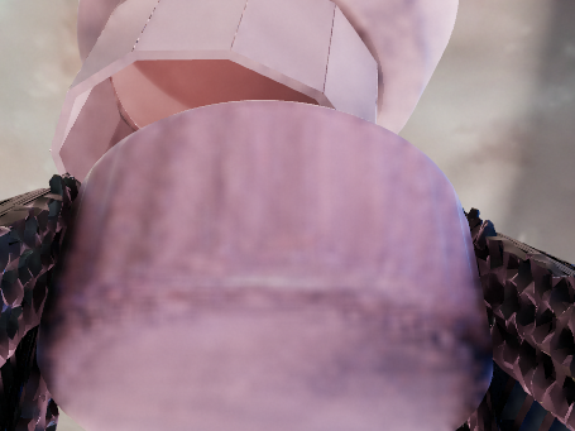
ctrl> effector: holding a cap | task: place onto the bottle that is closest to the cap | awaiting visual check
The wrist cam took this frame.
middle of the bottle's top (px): (208, 186)
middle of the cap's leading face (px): (268, 242)
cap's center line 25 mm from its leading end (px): (263, 408)
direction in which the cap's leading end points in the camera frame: [-0.01, -0.72, 0.70]
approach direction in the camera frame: [0.10, -0.70, 0.70]
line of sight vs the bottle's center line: 47°
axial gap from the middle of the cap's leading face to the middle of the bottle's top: 6.5 mm
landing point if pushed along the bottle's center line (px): (274, 207)
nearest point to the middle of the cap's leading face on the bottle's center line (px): (198, 220)
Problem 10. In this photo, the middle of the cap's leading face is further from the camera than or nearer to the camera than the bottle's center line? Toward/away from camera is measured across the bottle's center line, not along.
further
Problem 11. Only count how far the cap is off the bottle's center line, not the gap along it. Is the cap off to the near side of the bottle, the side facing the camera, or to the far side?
far
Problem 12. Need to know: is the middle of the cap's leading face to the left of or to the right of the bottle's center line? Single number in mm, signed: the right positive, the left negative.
9.9
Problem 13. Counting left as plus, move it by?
9.9 mm
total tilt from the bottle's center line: 6°
